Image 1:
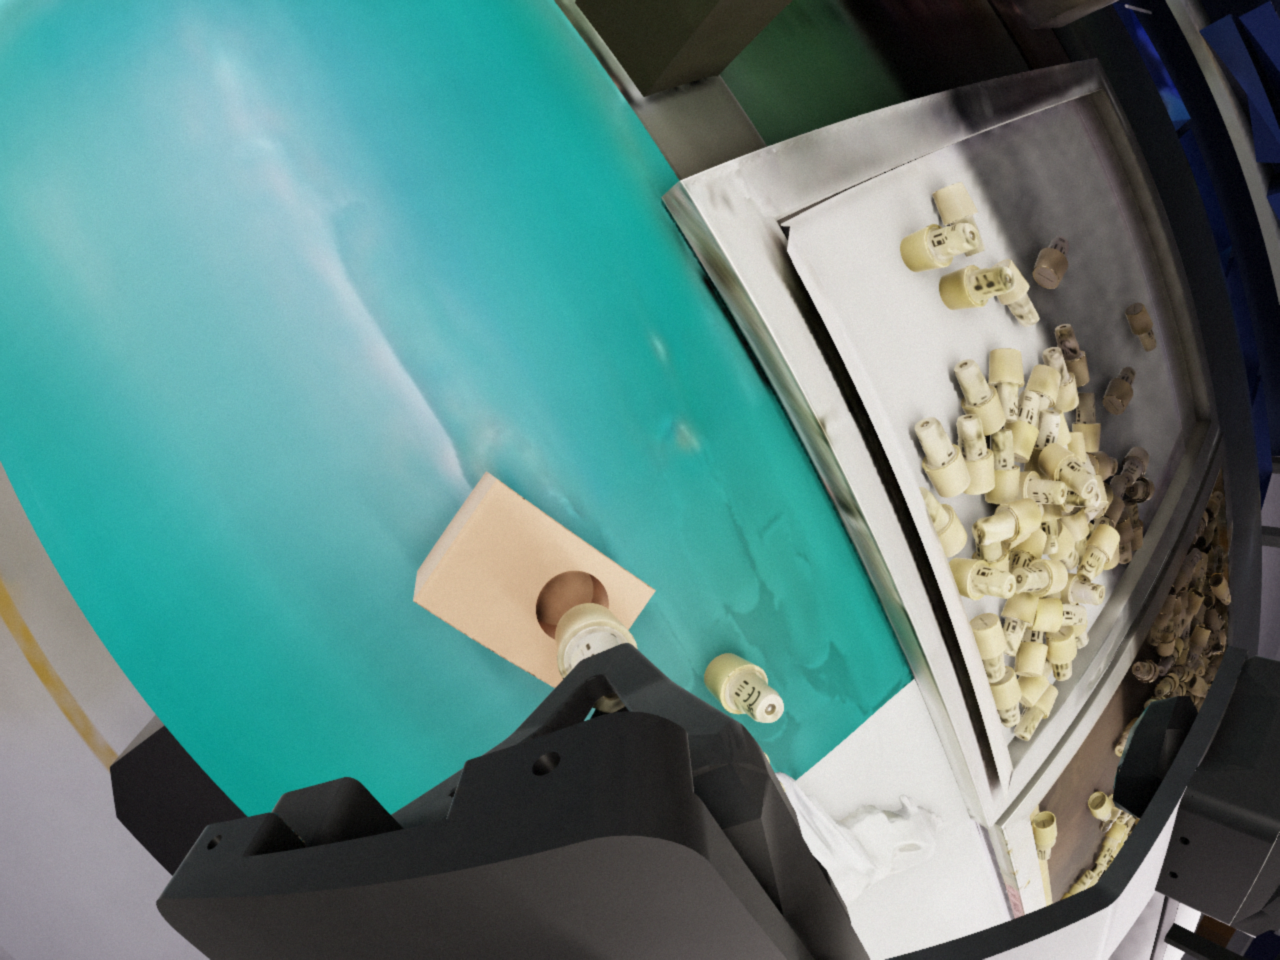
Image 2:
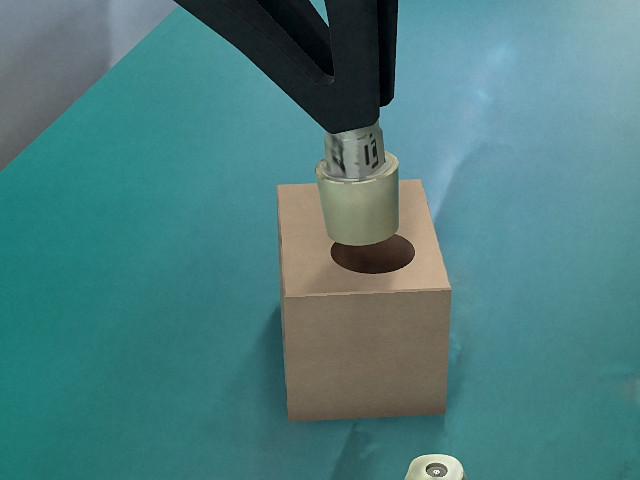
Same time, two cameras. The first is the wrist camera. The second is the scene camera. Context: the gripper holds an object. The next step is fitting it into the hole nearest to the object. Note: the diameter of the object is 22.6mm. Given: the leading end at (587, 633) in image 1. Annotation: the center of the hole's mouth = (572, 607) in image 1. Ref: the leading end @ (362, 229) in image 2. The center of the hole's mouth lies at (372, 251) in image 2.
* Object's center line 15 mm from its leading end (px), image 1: (595, 652)
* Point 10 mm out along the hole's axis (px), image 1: (580, 616)
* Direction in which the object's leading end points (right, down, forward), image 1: [-0.23, -0.11, 0.97]
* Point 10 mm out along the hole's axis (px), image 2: (373, 221)
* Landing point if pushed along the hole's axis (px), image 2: (362, 261)
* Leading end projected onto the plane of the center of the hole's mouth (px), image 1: (579, 623)

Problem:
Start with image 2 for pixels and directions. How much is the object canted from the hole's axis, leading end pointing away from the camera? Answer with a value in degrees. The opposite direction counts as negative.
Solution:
-2.8

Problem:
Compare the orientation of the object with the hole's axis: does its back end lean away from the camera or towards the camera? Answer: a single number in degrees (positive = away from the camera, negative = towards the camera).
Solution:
2.8

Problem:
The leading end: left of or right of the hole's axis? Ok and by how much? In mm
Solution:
Left, 2.8 mm

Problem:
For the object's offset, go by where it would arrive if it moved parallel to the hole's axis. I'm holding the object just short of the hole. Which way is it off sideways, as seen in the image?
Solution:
Left.

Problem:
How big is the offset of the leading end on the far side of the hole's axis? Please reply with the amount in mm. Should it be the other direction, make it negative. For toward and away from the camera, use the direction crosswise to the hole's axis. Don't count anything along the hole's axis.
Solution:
-5.3

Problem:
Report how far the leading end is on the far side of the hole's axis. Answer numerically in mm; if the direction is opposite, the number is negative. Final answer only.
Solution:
-5.3

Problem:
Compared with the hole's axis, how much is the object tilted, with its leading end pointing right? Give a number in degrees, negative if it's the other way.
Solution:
5.4

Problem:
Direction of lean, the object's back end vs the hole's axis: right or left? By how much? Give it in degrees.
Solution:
Left, 5.4°

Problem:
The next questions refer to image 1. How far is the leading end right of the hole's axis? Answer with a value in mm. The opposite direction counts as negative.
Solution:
2.0

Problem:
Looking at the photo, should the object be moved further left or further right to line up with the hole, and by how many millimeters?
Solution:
Further left, 2.0 mm
